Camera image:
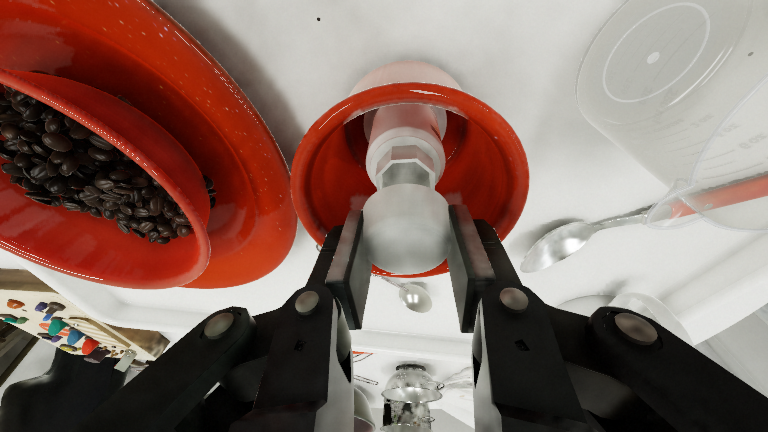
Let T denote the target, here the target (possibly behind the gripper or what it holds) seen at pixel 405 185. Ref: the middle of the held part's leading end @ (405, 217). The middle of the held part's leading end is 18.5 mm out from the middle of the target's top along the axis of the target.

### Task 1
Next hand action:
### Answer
Swing the held part's tail end 6.3° toward the camera, pivoting on its leading end. Shift the held part 0.0015 m toward the camera. Then push it straight on.
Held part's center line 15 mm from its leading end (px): (406, 250)
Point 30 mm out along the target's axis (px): (406, 236)
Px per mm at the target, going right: 2.4
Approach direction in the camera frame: [0.06, -0.65, 0.76]
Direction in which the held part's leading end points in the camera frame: [0.04, -0.73, 0.68]
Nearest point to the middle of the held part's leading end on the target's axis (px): (406, 214)
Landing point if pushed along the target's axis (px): (405, 188)
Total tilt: 6.3°
